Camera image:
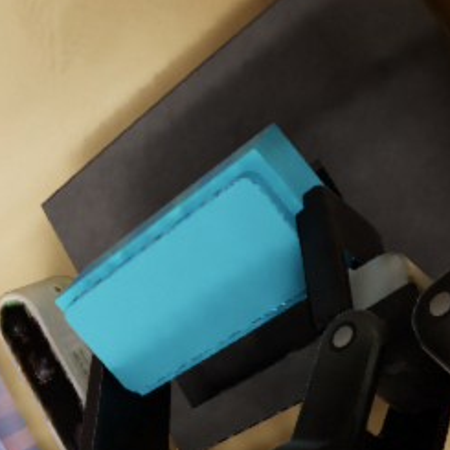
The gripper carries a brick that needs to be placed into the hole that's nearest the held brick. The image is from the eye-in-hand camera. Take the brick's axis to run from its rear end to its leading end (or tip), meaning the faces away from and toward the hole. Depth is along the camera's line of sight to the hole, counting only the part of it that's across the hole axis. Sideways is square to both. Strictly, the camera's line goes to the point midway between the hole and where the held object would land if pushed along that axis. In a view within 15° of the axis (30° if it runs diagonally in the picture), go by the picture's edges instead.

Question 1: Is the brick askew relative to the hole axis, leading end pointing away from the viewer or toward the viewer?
Away
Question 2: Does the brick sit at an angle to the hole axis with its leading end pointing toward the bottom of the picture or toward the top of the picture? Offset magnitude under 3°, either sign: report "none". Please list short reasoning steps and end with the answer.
Leading end at (215, 250)
20 mm back along its center line: (189, 288)
If it were straight, that would be at (170, 265)
The difference has a component of 28.4 px toward the bottom of the picture
At about 4.6 px/mm, that's 28.4 / 4.6 = 6.2 mm
Its rear end leans asin(6.2 / 20) = 18° that way, so its leading end points toward the top of the picture
Answer: Up
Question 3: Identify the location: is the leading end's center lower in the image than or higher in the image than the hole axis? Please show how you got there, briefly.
Leading end at (215, 250), hole at (251, 294)
Gap along the axis ≈ 11.7 mm
Pushed straight in, it lands at (237, 243)
Its miss has a component of 52.4 px toward the top of the picture
Scale that way ≈ 3.97 px/mm
Offset = 52.4 / 3.97 = 13.2 mm
Answer: Higher
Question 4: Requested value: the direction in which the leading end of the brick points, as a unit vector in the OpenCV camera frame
[0.35, -0.40, 0.85]
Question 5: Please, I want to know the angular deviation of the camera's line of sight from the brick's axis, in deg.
30°
